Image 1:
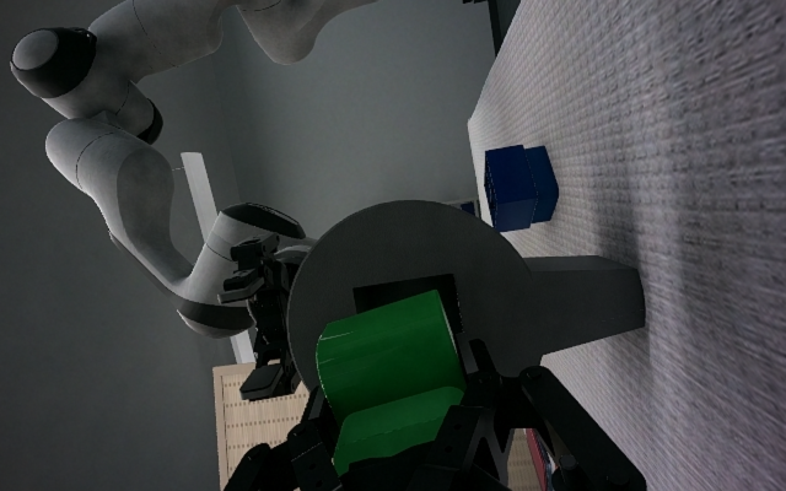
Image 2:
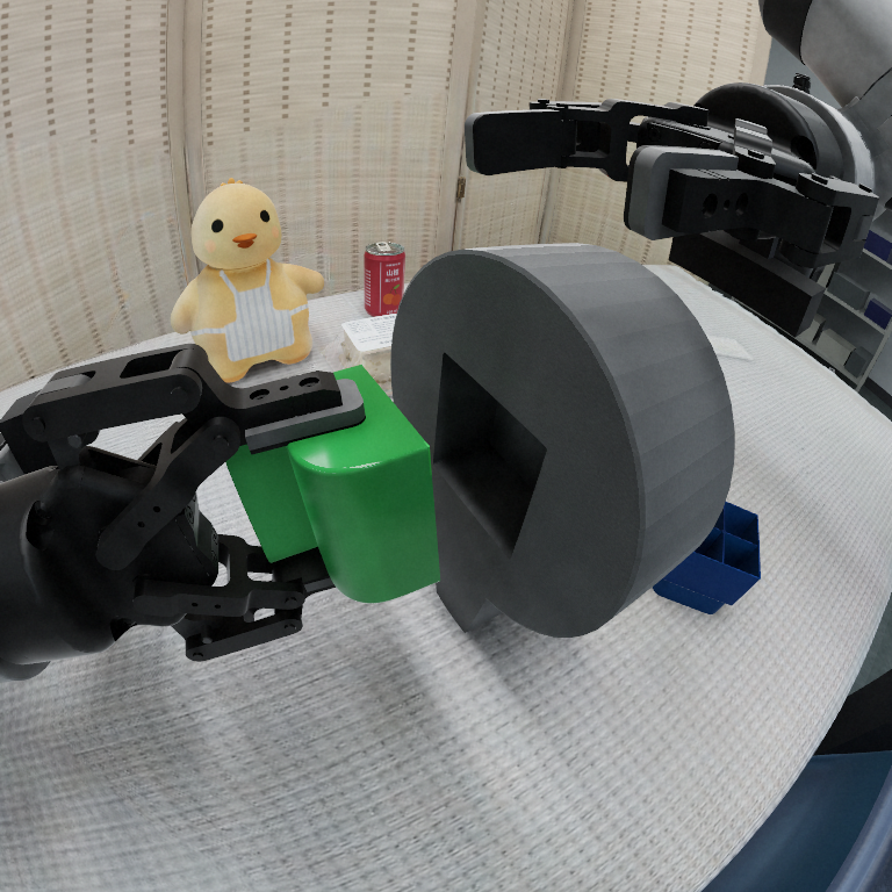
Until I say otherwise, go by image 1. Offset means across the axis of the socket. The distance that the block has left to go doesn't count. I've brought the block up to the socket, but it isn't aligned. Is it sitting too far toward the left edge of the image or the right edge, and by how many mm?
The left edge, 2.0 mm

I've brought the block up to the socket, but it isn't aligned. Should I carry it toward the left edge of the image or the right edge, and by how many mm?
The right edge, 2.0 mm

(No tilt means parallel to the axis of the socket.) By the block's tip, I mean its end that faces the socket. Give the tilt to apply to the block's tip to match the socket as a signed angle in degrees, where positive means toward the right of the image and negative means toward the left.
+4.7°

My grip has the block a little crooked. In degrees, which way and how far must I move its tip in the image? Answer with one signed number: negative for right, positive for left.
-4.7°

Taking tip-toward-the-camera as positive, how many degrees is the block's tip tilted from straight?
2.4 degrees

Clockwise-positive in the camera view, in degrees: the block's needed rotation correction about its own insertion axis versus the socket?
9.0°

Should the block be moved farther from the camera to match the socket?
No
